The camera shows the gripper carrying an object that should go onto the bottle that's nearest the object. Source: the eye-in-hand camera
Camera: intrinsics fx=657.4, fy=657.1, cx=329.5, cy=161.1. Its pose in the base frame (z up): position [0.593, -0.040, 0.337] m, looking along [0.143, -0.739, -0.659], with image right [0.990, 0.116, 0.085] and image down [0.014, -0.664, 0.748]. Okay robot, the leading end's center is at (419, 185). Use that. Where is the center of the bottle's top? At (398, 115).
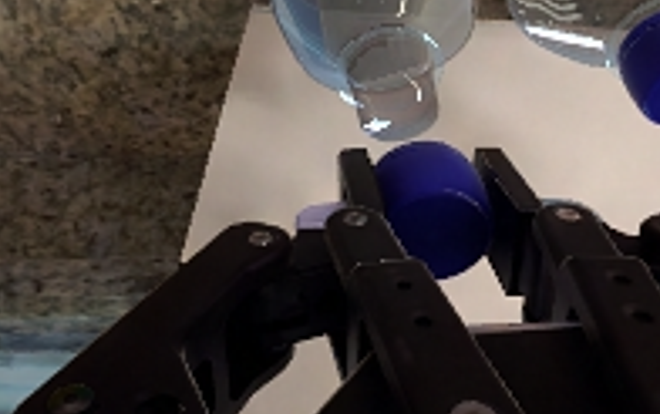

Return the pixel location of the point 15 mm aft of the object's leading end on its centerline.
(429, 221)

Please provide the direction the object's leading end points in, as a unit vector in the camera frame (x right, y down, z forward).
[-0.04, -0.55, 0.83]

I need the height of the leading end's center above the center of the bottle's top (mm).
25.0 mm

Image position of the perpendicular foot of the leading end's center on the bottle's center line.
(413, 183)

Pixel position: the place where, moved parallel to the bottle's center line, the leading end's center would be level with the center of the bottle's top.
(404, 117)

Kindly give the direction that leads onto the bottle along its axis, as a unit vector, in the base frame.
[0.00, 0.00, -1.00]

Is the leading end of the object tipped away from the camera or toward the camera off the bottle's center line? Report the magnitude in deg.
away, 15 degrees

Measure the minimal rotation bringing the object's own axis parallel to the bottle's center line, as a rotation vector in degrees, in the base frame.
[15, 4, 0]

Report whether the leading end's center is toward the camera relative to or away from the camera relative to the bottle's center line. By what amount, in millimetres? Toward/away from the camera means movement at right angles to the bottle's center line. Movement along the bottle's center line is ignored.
away, 1.4 mm

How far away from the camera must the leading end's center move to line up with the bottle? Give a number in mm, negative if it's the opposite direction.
-1.4

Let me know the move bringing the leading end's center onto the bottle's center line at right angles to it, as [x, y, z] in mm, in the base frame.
[-1.7, 0.9, 0.0]
